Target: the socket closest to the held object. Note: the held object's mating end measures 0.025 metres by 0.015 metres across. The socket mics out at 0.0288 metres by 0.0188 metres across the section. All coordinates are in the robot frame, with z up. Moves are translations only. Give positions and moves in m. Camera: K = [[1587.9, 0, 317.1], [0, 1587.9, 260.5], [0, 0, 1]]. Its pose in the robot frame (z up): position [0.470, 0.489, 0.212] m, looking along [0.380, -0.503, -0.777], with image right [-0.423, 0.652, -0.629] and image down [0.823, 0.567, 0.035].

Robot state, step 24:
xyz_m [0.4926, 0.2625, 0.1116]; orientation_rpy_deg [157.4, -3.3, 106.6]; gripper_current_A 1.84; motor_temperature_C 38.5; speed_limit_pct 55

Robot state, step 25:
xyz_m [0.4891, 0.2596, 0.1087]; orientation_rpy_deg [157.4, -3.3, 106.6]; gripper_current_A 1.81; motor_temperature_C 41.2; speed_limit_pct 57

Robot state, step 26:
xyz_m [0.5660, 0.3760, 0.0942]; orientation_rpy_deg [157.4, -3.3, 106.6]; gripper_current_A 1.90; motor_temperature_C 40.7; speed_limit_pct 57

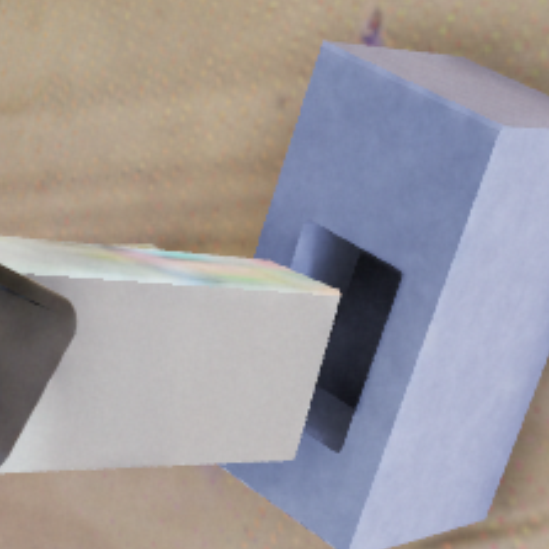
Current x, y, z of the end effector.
[0.5660, 0.3760, 0.0942]
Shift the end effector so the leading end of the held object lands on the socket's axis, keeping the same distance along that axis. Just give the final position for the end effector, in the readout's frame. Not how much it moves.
[0.5625, 0.3761, 0.0942]
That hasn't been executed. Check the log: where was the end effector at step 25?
[0.4891, 0.2596, 0.1087]
